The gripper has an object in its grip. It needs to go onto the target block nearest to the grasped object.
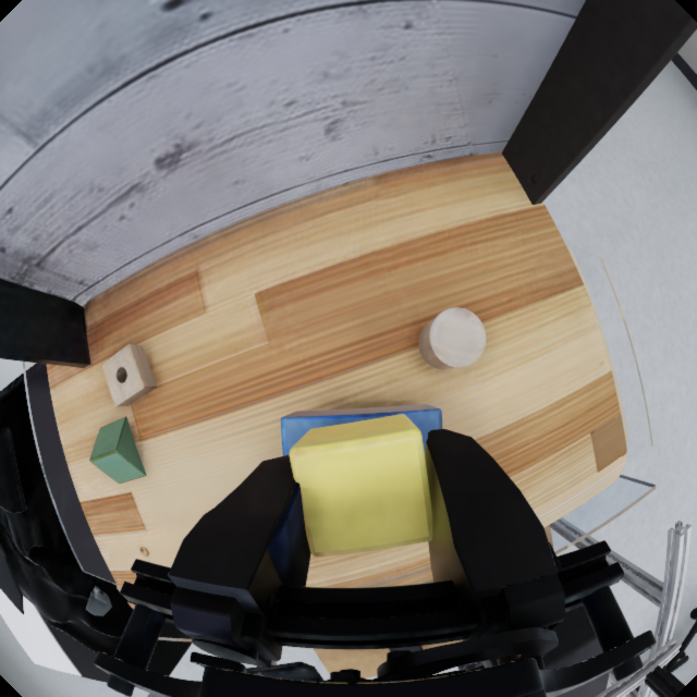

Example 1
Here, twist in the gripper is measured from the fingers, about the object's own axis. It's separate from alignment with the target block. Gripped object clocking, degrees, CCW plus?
+7°
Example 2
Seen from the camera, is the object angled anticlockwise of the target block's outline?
Yes
